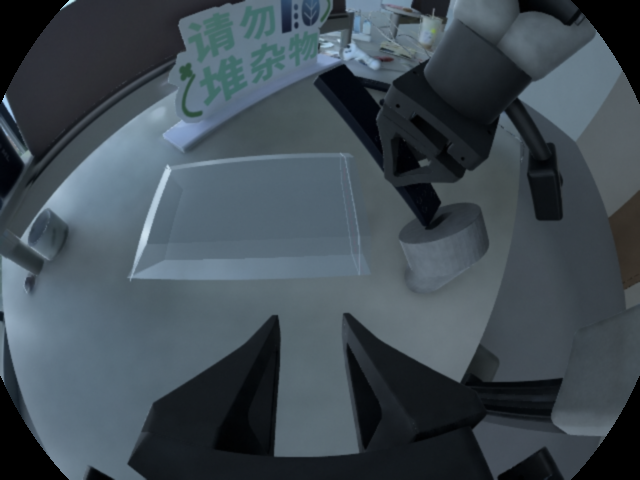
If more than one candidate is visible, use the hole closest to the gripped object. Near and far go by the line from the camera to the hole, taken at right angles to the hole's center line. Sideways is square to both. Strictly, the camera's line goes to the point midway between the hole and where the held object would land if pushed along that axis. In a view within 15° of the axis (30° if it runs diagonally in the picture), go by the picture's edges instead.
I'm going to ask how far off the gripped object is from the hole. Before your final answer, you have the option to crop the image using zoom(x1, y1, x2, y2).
zoom(330, 90, 510, 270)
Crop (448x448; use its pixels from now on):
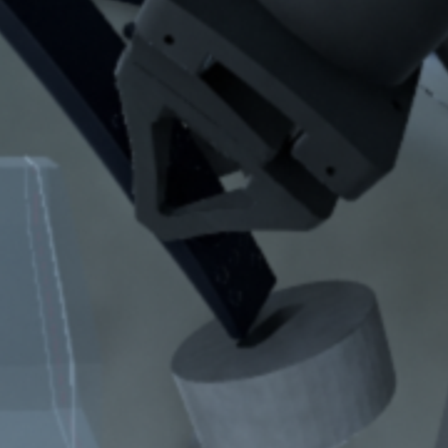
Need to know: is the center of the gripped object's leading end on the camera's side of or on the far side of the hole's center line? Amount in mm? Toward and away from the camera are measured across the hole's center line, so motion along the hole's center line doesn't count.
Hard to tell from this view: somewhere between 2.0 mm to the camera's side and 12.0 mm to the far side. A closer look or another angle would help.
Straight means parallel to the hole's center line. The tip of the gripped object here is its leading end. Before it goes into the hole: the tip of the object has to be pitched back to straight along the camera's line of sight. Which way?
Toward the lens
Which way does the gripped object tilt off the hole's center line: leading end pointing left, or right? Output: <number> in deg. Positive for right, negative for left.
+9
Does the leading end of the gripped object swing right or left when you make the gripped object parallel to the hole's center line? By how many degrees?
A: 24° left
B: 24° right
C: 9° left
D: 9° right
C
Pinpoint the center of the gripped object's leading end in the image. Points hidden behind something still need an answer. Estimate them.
x=254, y=310
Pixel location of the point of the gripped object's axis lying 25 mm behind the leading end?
x=225, y=262
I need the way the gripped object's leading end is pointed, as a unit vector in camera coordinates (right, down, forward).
[0.64, 0.71, 0.30]
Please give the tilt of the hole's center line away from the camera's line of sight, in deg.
71
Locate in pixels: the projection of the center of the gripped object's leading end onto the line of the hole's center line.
x=265, y=310
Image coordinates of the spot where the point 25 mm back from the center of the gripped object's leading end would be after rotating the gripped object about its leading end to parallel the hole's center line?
x=232, y=254
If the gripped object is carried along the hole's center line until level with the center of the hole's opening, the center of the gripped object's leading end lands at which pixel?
x=259, y=324
